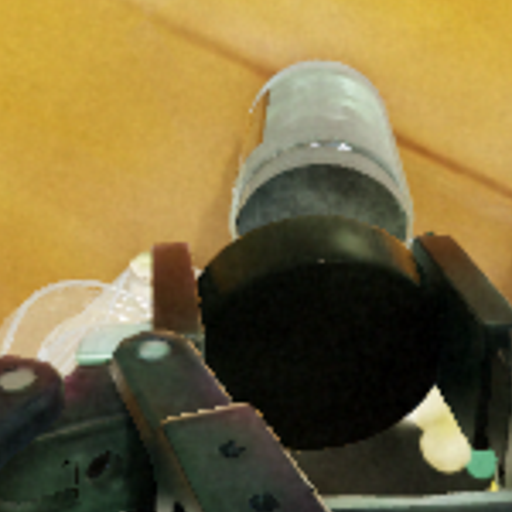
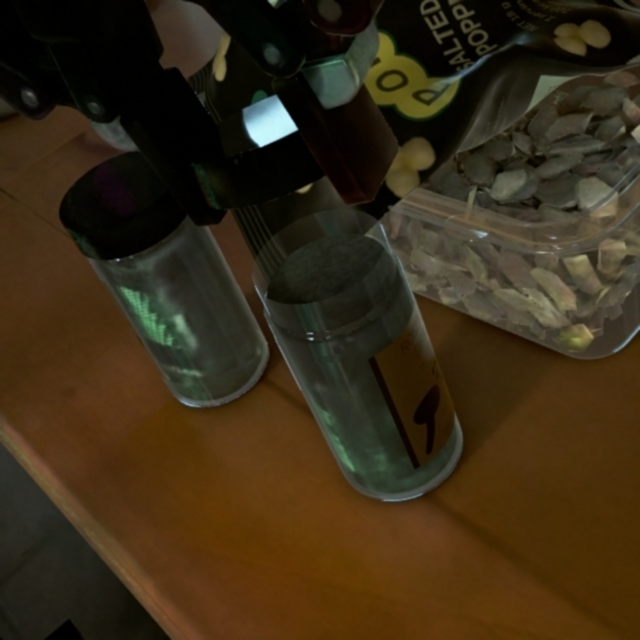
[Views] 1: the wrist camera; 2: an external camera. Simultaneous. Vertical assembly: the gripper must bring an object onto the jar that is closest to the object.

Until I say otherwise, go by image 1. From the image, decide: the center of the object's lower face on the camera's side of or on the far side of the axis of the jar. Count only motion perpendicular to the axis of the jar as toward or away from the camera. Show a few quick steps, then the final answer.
Image 1: leading end at (306, 314), jar at (321, 232)
Image 2: leading end at (285, 166), jar at (327, 276)
Let g be the gap along the axis, d the offset away from image 1's camera, and s the offset to the right in image 1
s ≈ -3.1 mm
In image 1 it looks 14.8 mm out along the axis: 0.41 g + 0.91 d + 0.02 s = 14.8
In image 2 it looks 30.0 mm out along the axis: 0.79 g + 0.5 d + 0.36 s = 30.0
Solving: g = 40.6 mm, d = -2.0 mm
So: camera's side
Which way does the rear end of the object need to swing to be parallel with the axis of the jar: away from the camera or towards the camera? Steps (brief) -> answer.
If it were straight, the object would be seen about 29° from end-on
It's seen about 42° from end-on
Its rear end leans 42 - 29 = 13° away from the camera, so its leading end points towards the camera
So: towards
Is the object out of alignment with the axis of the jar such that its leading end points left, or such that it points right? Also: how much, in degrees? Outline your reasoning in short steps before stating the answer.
Leading end at (306, 314)
10 mm back along its center line: (315, 351)
If it were straight, that would be at (306, 342)
The difference has a component of 9.1 px right
At about 5.83 px/mm, that's 9.1 / 5.83 = 1.6 mm
Its rear end leans asin(1.6 / 10) = 9° that way, so its leading end points left
So: left, 9°
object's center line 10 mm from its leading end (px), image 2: (270, 130)
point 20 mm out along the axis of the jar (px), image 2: (304, 223)
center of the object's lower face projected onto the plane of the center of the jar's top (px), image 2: (334, 281)
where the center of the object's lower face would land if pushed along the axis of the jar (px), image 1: (307, 224)
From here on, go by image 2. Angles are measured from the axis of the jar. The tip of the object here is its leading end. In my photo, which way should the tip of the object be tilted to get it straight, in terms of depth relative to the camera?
Away from the camera
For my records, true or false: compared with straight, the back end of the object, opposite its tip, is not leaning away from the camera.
False
